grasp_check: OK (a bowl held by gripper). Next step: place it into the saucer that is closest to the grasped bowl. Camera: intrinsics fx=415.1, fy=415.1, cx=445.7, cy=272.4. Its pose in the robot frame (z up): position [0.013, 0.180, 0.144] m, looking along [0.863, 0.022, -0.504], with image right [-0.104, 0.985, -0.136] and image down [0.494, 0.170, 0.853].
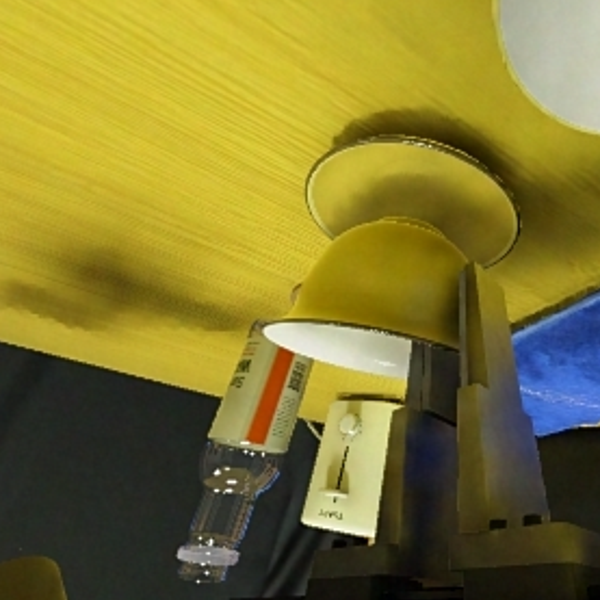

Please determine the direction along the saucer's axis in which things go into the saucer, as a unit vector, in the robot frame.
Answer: [0.00, 0.00, -1.00]

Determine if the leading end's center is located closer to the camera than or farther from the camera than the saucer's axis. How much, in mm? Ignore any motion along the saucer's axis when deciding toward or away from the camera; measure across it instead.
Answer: Farther, 3.8 mm

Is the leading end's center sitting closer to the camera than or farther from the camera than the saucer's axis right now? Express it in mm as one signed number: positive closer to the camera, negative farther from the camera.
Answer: -3.8

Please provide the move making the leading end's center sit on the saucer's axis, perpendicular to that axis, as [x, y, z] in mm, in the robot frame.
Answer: [-3.8, 0.2, 0.0]

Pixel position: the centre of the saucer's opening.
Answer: (412, 223)

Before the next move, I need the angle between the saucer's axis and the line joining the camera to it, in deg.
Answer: 54°

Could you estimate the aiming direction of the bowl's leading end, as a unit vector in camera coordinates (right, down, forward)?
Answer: [0.17, -0.91, 0.39]

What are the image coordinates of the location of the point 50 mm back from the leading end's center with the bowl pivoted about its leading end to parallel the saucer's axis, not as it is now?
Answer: (386, 341)

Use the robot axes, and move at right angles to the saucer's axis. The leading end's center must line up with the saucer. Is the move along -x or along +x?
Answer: -x

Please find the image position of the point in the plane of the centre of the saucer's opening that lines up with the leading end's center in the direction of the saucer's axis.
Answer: (411, 228)

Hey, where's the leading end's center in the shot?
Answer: (409, 236)

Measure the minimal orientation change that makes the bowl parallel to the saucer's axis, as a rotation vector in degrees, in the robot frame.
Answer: [-1, -8, 0]

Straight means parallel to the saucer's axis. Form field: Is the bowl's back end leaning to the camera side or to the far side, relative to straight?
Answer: The back end leans 8° to the far side.

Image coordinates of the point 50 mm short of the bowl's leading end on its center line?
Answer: (383, 345)

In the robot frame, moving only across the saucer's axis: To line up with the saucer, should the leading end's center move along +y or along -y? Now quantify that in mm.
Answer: +y, 0.2 mm
